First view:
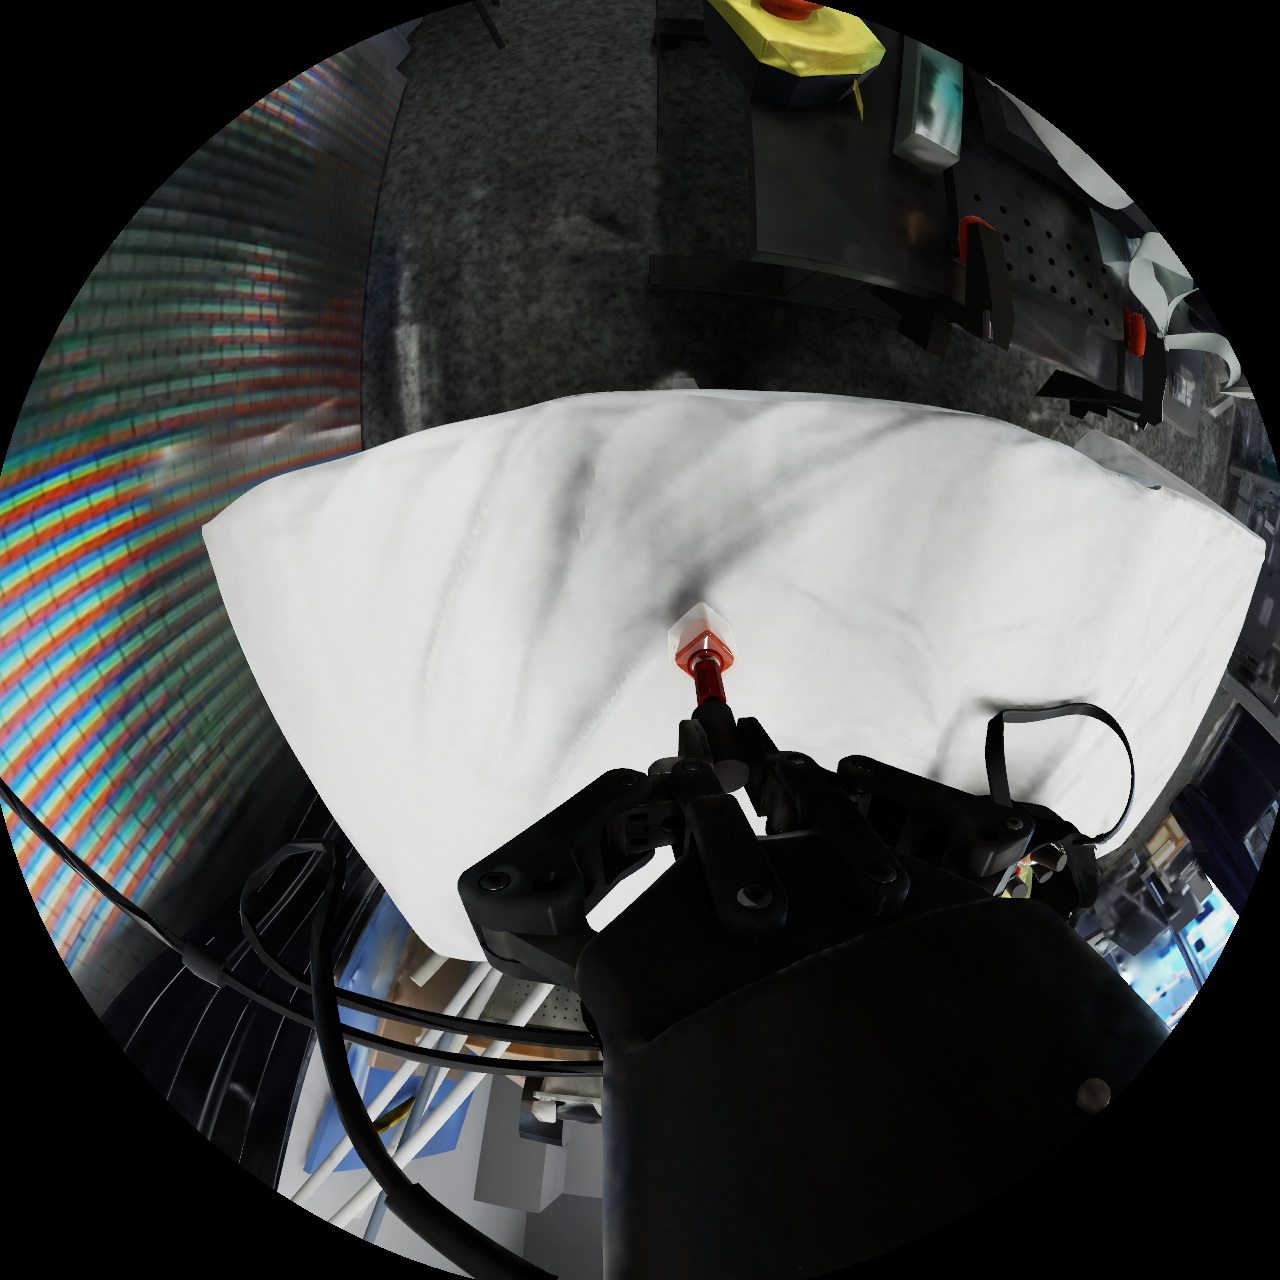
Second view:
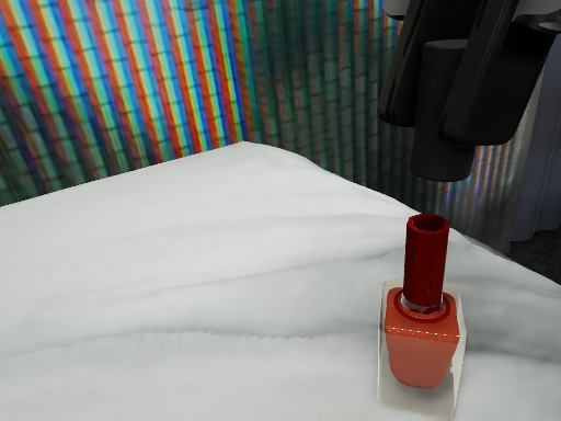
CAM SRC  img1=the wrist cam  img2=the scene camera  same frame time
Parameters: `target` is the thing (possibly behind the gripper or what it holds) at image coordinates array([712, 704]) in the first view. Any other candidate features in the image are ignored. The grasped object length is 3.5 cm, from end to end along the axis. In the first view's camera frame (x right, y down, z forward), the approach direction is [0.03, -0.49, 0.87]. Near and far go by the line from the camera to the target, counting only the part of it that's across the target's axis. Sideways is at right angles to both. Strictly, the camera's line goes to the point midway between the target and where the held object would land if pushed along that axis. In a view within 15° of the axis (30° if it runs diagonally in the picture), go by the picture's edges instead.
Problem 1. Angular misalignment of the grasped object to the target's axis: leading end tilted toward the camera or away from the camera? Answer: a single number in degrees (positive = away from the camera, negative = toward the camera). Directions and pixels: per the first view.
1.2
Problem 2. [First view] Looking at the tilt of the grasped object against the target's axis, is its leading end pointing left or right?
left
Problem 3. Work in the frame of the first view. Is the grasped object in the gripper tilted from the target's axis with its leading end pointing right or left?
left
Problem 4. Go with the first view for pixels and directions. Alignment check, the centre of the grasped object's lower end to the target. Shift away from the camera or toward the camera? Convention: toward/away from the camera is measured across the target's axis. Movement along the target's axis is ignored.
away
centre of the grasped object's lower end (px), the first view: (711, 717)
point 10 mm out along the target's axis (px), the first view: (714, 718)
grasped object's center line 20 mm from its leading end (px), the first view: (719, 750)
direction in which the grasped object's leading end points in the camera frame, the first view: [-0.02, -0.46, 0.89]
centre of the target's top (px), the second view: (428, 223)
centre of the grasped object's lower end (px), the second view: (439, 170)
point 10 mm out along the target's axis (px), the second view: (430, 193)
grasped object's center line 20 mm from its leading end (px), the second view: (450, 101)
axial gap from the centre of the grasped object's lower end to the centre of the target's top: 15.2 mm
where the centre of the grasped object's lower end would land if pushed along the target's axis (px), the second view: (434, 215)
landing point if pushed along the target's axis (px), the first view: (708, 694)
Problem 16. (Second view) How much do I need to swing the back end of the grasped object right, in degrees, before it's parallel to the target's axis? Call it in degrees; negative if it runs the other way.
-3.5
